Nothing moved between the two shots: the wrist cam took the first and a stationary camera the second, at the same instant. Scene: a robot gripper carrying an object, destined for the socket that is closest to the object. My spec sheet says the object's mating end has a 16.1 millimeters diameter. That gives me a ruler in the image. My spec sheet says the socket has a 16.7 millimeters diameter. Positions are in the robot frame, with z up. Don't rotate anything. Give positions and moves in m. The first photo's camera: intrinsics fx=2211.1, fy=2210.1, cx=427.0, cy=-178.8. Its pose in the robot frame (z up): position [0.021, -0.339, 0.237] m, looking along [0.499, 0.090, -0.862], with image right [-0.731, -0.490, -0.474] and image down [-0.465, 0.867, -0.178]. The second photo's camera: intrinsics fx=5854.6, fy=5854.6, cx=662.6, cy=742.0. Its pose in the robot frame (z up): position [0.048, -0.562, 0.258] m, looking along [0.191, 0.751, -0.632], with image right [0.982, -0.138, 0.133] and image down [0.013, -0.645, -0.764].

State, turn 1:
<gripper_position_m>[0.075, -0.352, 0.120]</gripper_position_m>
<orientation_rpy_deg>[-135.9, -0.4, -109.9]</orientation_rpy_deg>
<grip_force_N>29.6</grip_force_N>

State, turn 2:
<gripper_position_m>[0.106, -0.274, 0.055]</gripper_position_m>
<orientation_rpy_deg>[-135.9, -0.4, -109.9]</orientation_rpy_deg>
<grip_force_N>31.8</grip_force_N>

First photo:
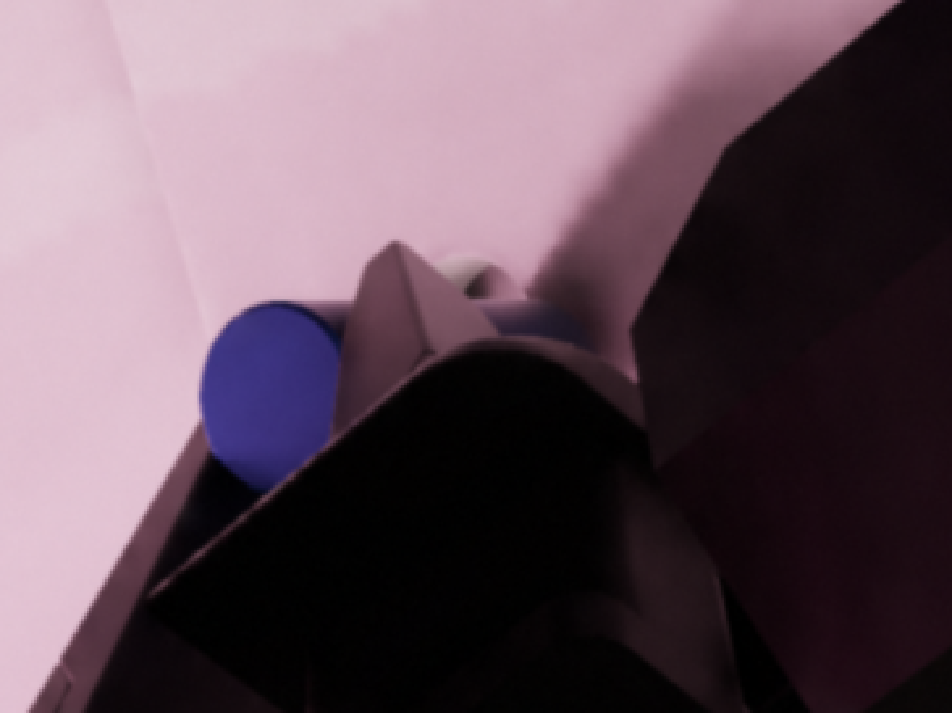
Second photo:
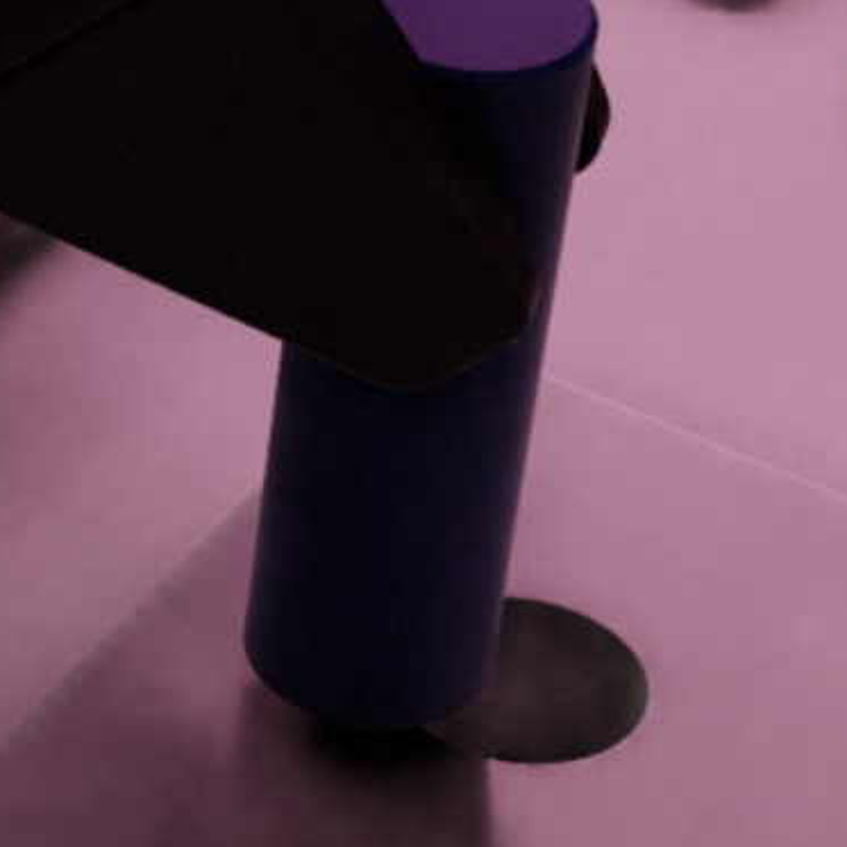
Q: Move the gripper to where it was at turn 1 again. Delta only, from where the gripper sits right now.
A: [-0.031, -0.078, 0.065]
